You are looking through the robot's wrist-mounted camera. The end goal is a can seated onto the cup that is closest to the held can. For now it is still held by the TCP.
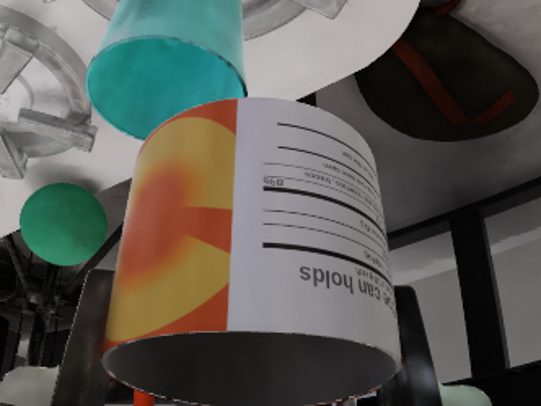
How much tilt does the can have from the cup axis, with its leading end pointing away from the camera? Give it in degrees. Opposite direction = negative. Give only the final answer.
+4
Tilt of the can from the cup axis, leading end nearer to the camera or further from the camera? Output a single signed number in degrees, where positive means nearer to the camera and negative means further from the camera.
-4
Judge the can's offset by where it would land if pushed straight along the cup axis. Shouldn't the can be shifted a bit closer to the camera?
Yes
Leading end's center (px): (255, 179)
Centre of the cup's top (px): (165, 97)
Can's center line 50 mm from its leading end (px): (251, 359)
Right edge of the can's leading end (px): (369, 188)
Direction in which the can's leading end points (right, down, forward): [0.05, -0.72, 0.69]
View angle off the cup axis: 50°
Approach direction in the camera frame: [0.06, -0.77, 0.64]
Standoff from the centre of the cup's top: 23.7 mm
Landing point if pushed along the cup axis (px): (257, 112)
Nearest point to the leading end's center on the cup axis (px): (153, 164)
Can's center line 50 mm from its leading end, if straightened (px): (247, 363)
